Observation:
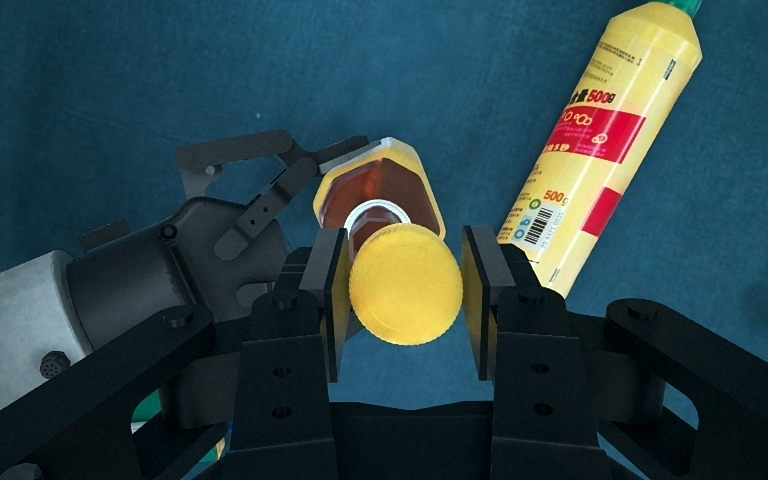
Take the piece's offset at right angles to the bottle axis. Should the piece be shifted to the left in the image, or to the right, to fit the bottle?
It should be shifted to the left.

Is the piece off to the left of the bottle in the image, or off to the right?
It's off to the right.

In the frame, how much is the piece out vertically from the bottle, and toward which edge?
7.9 mm, toward the top edge

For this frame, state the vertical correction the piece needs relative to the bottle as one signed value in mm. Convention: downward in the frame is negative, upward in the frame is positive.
-7.9 mm

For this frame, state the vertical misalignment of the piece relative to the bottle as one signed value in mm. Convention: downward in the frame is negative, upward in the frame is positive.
+7.9 mm

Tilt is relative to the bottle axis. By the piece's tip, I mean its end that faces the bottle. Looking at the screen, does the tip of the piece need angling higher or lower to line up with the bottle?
Higher

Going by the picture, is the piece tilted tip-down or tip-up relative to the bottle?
tip-down
